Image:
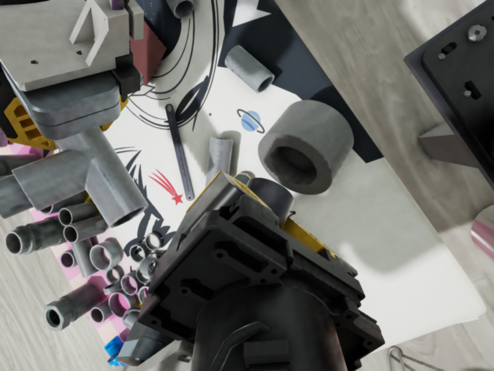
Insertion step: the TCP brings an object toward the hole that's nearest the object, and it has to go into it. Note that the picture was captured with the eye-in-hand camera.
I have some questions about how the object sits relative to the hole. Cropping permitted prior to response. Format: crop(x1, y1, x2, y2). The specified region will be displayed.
crop(220, 110, 340, 230)
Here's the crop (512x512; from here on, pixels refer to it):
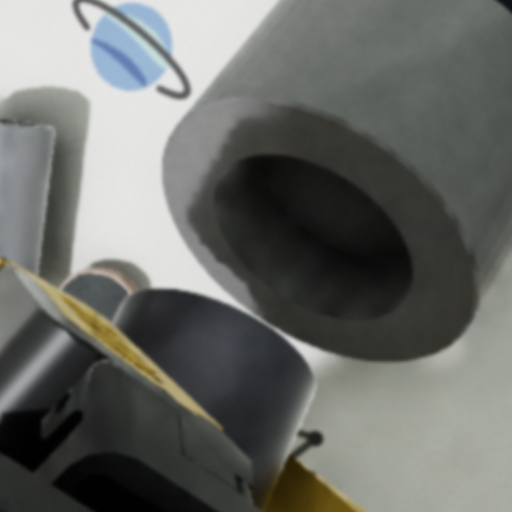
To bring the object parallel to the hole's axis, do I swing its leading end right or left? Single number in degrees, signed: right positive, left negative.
9
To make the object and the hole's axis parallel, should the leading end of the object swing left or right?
right
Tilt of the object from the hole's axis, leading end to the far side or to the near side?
near side
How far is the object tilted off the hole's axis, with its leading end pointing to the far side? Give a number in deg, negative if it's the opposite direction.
-5
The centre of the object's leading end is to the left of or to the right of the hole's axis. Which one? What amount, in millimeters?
2.4 mm left
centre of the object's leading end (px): x=216, y=349
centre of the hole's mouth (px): x=309, y=240
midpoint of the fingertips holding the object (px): x=156, y=412
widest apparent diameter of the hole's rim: 222 px
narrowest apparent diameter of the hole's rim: 132 px
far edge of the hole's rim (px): x=274, y=291
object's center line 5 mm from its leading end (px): x=204, y=375
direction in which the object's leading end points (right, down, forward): [0.42, -0.81, 0.40]
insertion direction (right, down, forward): [0.54, -0.70, 0.47]
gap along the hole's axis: 28.4 mm
